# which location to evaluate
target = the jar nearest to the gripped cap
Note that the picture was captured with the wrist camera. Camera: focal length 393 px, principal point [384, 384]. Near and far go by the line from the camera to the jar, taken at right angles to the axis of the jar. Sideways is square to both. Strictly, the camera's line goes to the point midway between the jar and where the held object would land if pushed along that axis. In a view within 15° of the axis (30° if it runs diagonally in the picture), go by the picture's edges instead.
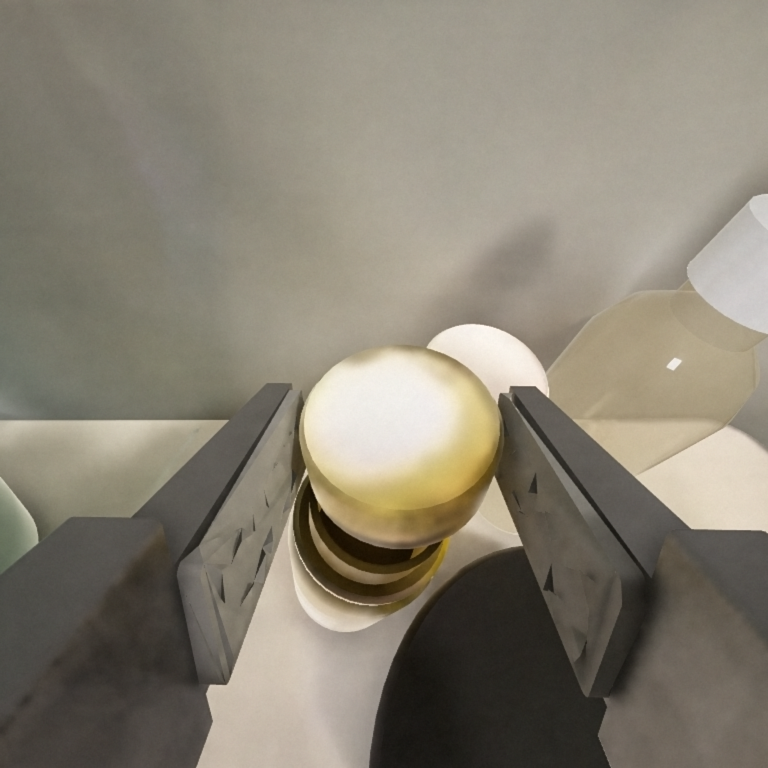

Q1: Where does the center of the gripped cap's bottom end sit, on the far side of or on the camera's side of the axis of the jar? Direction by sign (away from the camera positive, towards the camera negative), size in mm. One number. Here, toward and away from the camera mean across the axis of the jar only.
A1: 5.4
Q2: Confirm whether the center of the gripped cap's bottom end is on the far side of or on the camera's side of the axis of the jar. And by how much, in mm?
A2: Far side, 5.4 mm
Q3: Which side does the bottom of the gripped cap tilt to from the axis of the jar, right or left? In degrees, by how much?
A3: Right, 9.8 degrees
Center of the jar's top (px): [382, 495]
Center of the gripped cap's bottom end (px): [399, 459]
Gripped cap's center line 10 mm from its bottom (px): [400, 429]
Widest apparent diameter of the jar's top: 146 px
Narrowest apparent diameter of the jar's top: 138 px
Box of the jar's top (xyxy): [310, 432, 451, 573]
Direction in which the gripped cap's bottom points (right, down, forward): [0.00, 0.62, 0.79]
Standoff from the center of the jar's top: 5.6 mm
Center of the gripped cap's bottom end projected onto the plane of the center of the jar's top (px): [393, 471]
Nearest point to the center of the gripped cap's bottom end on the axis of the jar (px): [387, 485]
